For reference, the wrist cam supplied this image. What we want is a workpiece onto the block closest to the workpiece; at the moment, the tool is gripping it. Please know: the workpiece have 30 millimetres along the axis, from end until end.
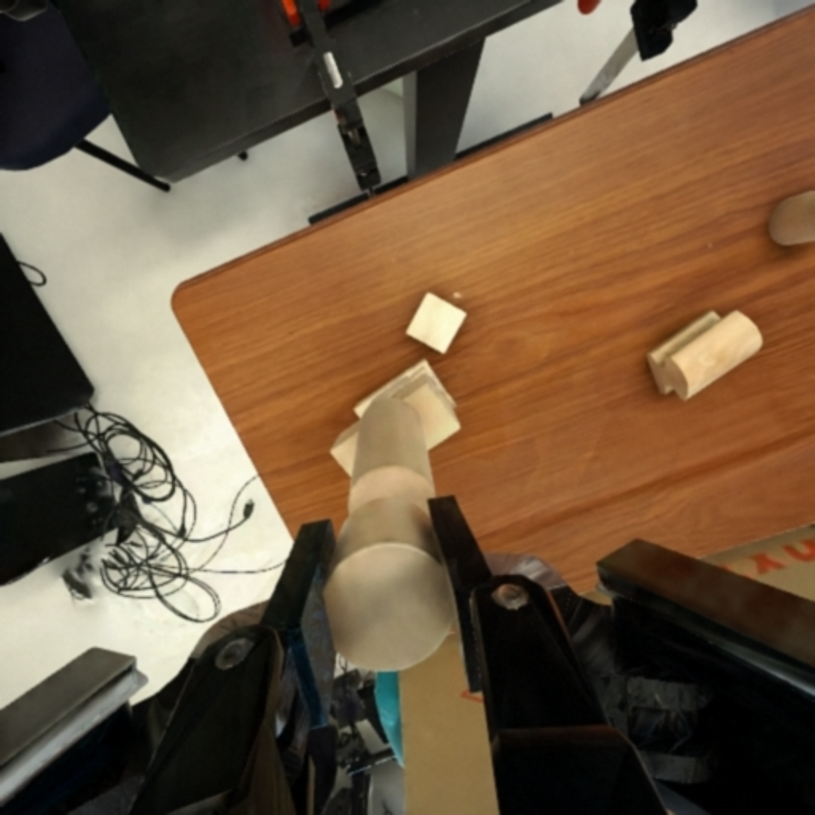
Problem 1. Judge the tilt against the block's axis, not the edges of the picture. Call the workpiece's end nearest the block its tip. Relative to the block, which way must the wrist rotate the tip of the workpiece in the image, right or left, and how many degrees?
Right, 2.7 degrees

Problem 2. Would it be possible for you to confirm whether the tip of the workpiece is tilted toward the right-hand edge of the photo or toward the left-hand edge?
It is tilted toward the left-hand edge.

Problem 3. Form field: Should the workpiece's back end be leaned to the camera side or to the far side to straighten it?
The back end should be leaned 10.4° to the far side.

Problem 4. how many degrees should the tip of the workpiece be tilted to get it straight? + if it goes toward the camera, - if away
+10.4°
